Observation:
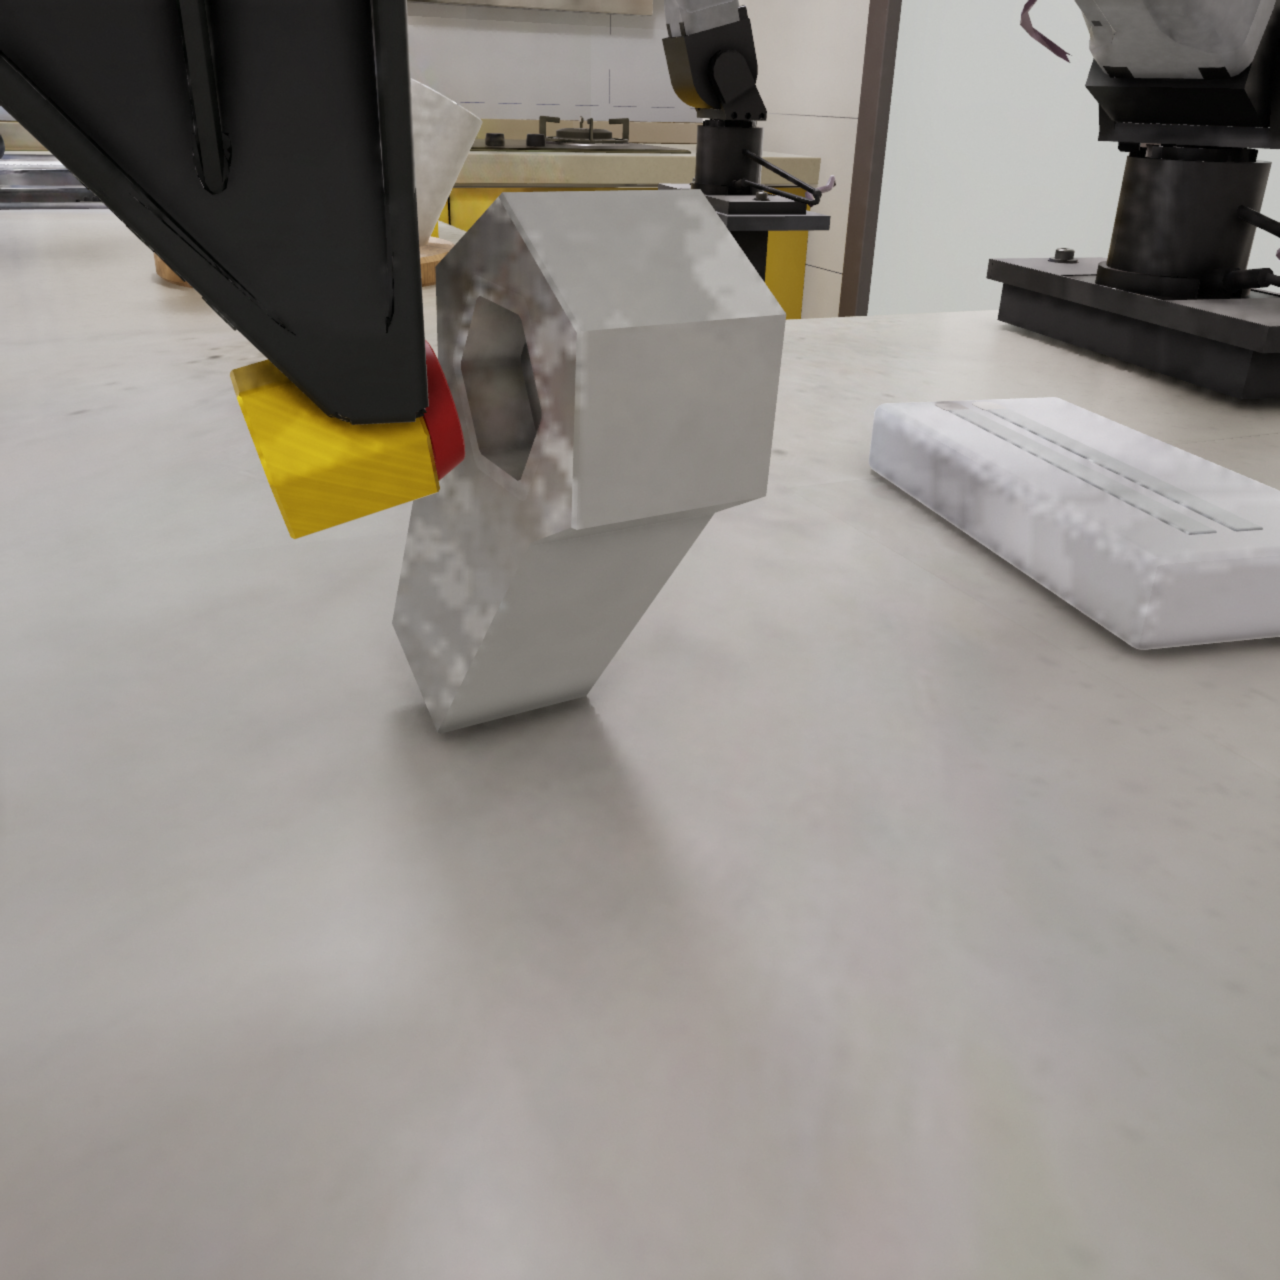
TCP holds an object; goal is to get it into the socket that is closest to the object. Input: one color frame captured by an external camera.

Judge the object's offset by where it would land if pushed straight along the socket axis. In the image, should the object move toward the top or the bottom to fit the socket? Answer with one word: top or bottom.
top
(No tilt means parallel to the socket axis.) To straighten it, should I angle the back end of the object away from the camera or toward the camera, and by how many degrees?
Toward the camera, 14 degrees
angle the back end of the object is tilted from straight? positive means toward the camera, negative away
-14°
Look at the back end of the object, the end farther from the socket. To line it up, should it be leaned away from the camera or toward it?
Toward it
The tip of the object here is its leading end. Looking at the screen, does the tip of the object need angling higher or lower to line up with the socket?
Lower
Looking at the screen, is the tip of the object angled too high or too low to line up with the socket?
Too high
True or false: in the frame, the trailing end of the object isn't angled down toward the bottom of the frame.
False
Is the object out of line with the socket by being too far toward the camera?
No
